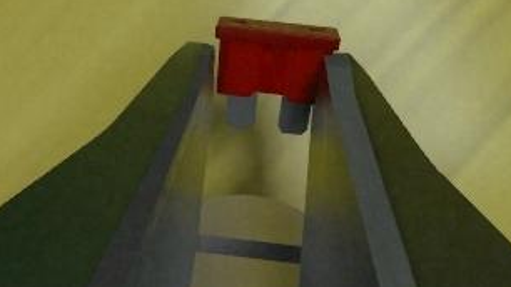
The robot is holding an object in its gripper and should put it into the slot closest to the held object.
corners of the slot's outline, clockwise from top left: [198, 234], [303, 246], [305, 264], [195, 251]
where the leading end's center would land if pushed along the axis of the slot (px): [253, 226]
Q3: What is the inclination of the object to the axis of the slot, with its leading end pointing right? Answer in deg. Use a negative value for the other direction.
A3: 0.0
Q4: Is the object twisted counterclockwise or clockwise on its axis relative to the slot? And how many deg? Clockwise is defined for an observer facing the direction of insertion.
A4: 0.9° clockwise
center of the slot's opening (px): [250, 249]
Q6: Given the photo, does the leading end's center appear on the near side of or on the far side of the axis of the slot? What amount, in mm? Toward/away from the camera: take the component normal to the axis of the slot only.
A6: 6.1 mm to the far side
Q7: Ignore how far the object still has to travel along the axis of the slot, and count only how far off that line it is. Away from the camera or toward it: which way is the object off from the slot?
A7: away
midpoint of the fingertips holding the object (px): [265, 115]
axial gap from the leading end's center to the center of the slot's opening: 21.0 mm
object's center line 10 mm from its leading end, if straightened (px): [271, 77]
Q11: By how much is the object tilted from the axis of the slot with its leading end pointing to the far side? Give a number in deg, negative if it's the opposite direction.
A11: 5.3
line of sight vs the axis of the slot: 48.8°
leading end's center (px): [265, 130]
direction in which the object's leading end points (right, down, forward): [-0.08, 0.89, 0.44]
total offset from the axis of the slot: 6.1 mm
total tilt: 5.3°
